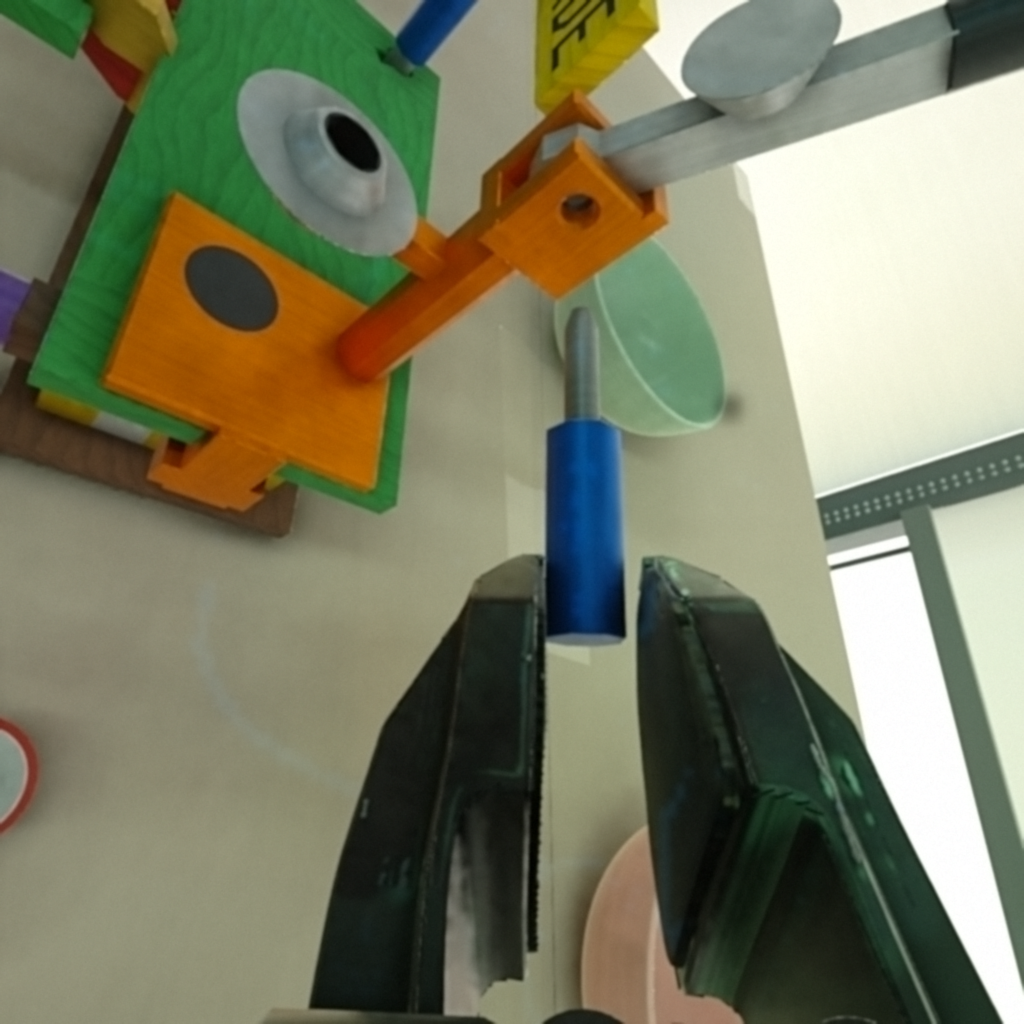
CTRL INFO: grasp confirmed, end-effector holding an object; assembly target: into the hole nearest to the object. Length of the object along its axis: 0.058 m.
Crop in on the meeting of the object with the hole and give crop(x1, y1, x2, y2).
crop(360, 120, 720, 480)
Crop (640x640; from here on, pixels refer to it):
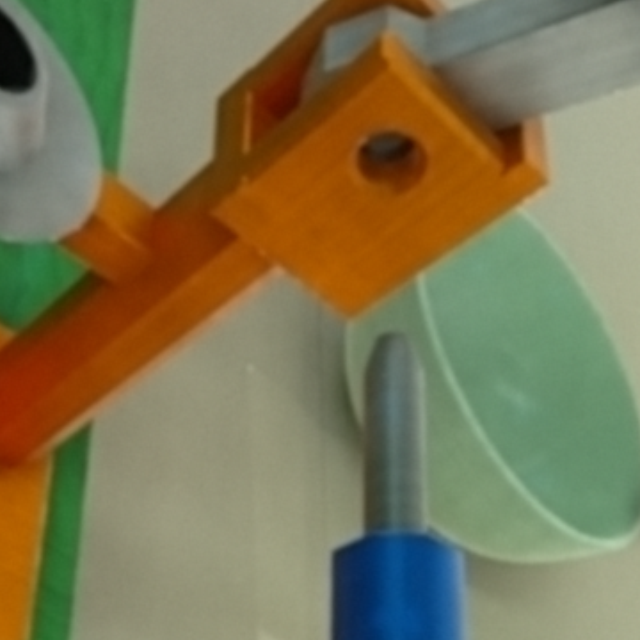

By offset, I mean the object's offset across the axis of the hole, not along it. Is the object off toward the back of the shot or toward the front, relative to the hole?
Toward the back

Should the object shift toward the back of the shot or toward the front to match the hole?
Toward the front

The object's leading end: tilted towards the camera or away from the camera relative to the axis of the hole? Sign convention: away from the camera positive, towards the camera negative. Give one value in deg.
-6

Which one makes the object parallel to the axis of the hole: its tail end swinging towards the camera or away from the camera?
towards
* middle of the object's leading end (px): (392, 340)
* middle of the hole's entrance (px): (387, 163)
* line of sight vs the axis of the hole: 41 degrees
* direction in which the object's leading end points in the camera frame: [0.02, -0.94, 0.33]
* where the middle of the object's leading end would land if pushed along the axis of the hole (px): (390, 204)
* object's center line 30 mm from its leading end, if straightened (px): (396, 600)
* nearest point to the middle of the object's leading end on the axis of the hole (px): (390, 302)
